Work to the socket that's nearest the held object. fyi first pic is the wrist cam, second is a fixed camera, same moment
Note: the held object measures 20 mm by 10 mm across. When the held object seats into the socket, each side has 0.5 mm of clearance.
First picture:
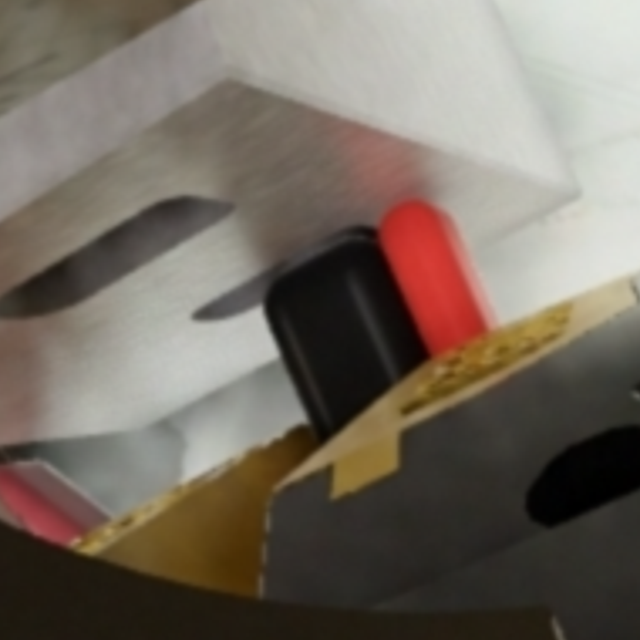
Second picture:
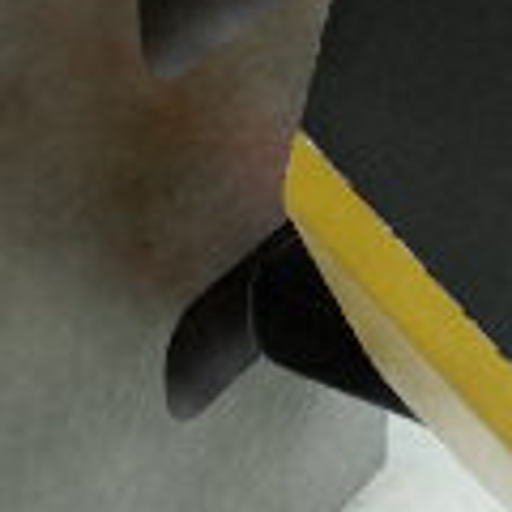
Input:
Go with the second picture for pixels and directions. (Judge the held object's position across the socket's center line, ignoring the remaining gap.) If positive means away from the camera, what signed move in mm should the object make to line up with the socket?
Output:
-5.1 mm
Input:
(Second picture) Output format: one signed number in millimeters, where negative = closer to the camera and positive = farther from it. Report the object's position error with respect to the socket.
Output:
5.1
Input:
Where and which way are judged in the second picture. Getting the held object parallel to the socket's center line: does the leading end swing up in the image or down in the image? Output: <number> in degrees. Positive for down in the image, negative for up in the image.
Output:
-1
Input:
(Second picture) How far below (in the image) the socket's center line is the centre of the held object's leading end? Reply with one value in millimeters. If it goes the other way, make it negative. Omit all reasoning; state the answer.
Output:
-6.0
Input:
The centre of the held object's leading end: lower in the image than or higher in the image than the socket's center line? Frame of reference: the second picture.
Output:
higher
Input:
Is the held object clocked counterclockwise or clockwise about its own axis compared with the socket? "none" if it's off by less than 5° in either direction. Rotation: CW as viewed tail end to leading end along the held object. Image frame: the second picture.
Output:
none
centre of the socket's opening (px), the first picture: (286, 275)
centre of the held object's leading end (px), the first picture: (347, 240)
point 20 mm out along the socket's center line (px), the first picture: (365, 462)
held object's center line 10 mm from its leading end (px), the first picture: (389, 335)
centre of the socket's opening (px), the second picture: (244, 316)
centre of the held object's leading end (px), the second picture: (300, 256)
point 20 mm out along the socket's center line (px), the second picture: (467, 410)
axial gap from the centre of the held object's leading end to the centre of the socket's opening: 0.1 mm
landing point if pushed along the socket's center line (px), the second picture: (298, 256)
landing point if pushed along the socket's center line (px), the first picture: (347, 239)
